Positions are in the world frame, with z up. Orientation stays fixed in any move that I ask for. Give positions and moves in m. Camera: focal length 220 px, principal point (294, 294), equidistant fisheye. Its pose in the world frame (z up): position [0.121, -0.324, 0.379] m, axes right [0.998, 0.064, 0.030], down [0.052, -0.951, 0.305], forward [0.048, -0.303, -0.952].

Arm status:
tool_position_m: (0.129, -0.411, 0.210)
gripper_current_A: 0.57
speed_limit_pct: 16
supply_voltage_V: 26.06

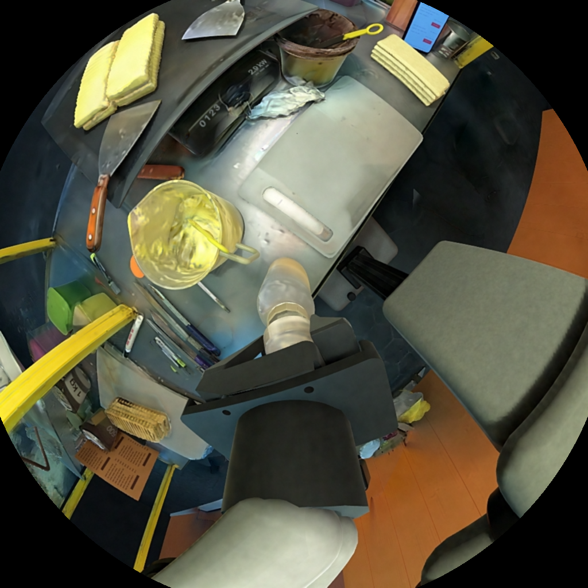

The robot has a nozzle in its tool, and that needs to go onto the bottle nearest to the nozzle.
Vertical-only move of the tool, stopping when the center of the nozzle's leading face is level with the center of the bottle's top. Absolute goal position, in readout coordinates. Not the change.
(0.129, -0.411, 0.202)
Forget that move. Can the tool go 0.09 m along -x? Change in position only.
(-0.090, 0.000, 0.000)
